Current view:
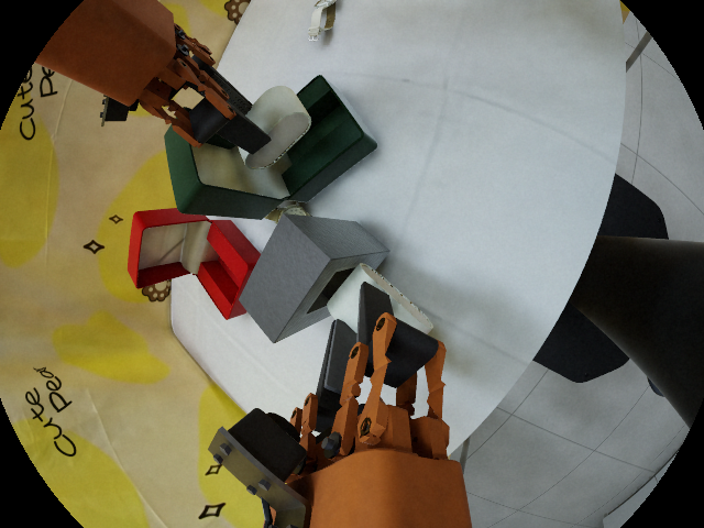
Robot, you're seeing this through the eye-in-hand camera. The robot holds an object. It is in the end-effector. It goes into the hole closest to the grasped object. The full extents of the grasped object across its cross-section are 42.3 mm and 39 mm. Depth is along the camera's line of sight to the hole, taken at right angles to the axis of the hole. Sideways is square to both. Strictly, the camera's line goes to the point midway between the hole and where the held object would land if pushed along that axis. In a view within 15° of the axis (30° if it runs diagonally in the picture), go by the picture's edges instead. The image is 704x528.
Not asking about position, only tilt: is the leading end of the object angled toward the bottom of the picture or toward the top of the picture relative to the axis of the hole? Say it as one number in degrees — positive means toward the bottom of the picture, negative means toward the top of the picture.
1
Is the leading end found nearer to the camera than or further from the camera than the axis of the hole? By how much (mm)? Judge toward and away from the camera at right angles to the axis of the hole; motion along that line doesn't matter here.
Hard to tell from this view: probably between 2.0 mm nearer and 12.0 mm further. I'd look again from closer, or from another side.
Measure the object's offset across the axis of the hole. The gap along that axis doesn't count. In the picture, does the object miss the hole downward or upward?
It misses upward in the picture.
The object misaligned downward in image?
No
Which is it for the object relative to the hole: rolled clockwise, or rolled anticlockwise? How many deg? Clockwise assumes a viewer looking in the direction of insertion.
9° clockwise
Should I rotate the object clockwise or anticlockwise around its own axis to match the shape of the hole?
anticlockwise
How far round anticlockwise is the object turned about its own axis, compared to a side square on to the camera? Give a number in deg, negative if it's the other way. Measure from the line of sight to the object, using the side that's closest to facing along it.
16
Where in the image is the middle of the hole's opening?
[333, 289]
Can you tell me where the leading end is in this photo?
[345, 282]
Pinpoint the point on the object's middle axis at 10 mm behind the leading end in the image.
[353, 290]
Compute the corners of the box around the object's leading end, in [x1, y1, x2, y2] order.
[326, 262, 362, 301]
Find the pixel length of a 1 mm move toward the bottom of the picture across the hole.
1.3
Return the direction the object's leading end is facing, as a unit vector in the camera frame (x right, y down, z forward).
[-0.71, -0.64, 0.28]
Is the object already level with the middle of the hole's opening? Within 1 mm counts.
yes
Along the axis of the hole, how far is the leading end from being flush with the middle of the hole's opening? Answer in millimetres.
0.0 mm
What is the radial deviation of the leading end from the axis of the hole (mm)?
13.9
